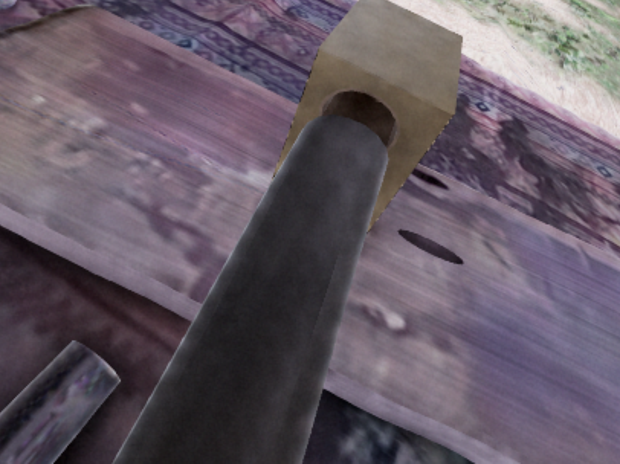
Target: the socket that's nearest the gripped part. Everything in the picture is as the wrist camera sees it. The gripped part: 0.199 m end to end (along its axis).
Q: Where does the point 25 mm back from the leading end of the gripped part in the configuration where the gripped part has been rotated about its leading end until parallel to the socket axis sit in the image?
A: [305, 231]

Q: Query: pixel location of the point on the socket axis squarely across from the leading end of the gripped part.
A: [334, 176]

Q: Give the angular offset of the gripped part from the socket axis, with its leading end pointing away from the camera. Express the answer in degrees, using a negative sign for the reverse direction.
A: -5

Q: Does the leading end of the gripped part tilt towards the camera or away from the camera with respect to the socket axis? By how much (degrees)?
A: 5° towards

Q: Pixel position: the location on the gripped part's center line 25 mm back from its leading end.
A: [306, 237]

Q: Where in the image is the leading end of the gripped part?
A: [343, 150]

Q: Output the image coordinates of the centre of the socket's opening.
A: [358, 124]

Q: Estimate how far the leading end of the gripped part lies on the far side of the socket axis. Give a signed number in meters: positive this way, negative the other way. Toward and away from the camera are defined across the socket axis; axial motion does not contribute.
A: -0.011

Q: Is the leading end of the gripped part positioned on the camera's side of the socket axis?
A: yes

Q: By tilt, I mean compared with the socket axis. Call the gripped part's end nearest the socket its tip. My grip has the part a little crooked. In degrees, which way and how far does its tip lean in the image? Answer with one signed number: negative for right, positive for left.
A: 2°

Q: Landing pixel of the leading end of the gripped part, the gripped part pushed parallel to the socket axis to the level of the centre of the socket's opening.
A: [367, 98]

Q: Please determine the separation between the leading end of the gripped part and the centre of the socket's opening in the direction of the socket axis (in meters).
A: 0.024
